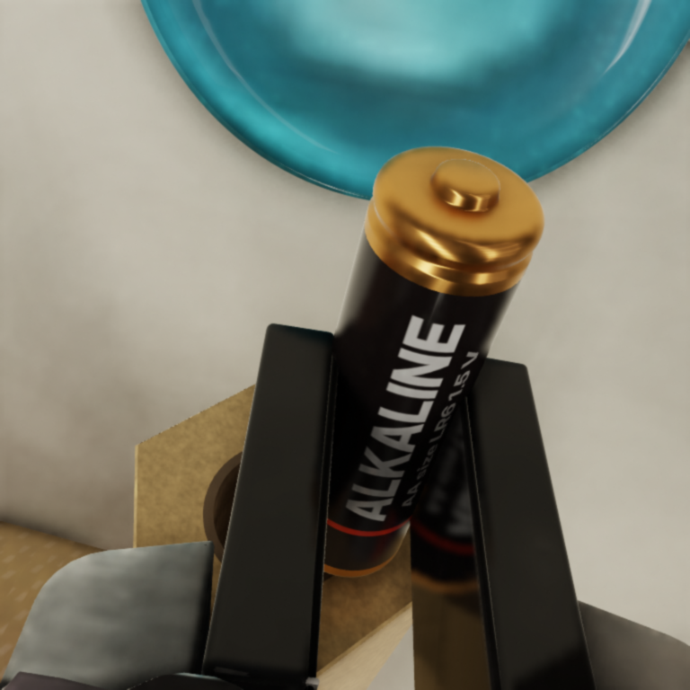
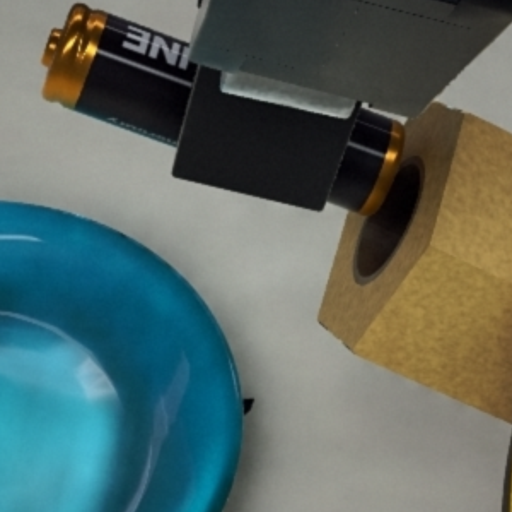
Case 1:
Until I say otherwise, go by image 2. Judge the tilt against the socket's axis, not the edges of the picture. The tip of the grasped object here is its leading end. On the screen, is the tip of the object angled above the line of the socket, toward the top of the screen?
Yes
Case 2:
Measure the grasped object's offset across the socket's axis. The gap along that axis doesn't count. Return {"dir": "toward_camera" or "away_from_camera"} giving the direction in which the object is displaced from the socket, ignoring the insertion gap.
{"dir": "away_from_camera"}
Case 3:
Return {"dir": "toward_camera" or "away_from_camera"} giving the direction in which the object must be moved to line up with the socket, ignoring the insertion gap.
{"dir": "toward_camera"}
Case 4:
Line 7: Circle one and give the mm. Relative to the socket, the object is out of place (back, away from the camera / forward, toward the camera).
Back, away from the camera, 4 mm
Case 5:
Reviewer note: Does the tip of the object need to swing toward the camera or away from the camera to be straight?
The tip needs to swing 6° away from the camera.
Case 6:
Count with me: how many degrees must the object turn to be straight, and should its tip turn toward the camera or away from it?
6 degrees, away from the camera.
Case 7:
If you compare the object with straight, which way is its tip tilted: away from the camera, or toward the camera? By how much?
Toward the camera, 6 degrees
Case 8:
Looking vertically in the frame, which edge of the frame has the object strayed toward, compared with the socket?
The top edge
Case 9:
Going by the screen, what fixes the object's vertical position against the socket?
Bring it lower
